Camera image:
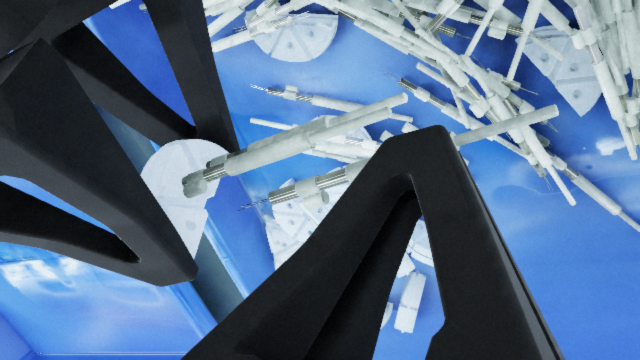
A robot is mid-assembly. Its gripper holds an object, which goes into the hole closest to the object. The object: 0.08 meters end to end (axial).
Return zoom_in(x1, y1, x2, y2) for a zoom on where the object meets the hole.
zoom_in(170, 140, 350, 320)
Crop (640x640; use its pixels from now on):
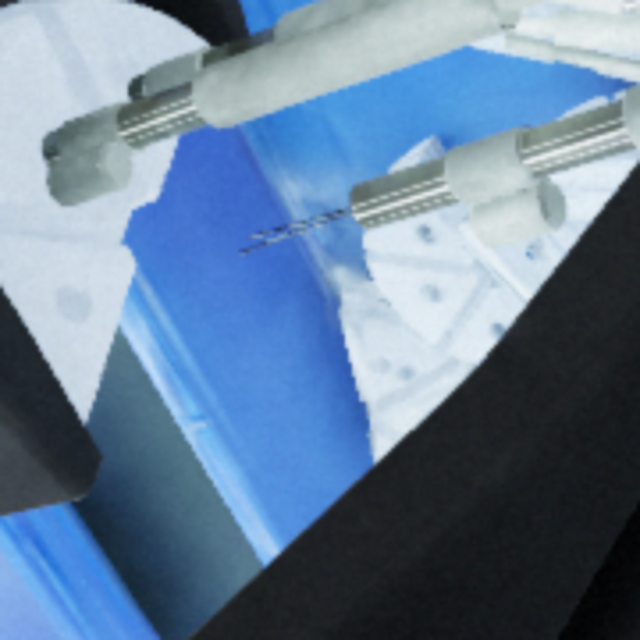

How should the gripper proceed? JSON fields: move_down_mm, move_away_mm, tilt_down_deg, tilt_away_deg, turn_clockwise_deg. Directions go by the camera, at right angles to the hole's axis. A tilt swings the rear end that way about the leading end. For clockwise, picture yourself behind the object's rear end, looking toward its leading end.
{"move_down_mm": 0.4, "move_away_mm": -1.6, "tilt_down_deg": 1, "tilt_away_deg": -4, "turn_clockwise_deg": 0}
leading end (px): [244, 245]
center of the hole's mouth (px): [71, 301]
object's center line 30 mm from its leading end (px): [600, 134]
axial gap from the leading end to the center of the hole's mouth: 16.3 mm
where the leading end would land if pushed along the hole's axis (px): [84, 292]
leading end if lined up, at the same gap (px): [231, 254]
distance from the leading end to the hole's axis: 1.6 mm
